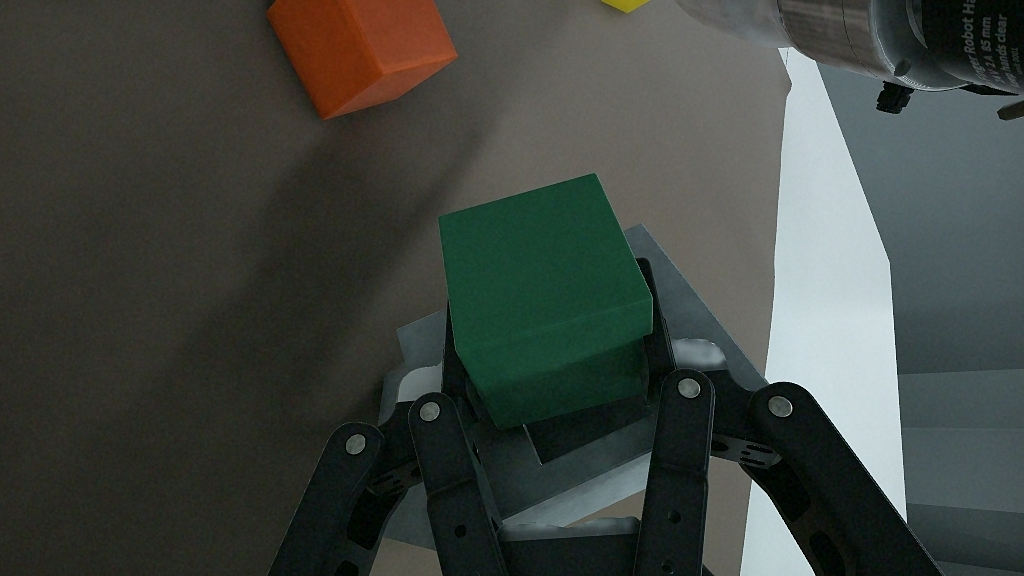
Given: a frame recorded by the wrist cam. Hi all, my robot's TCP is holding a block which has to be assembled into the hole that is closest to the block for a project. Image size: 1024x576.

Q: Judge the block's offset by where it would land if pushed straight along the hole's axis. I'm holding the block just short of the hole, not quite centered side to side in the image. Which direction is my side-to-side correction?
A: Rightward.
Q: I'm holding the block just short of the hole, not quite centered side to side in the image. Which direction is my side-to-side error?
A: Leftward.
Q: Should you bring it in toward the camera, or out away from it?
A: In toward the camera
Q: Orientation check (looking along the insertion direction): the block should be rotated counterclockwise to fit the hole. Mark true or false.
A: True
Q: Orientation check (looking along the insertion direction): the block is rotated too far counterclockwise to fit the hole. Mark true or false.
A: False
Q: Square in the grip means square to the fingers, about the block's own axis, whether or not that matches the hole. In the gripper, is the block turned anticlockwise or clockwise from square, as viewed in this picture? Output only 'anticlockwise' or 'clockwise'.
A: anticlockwise
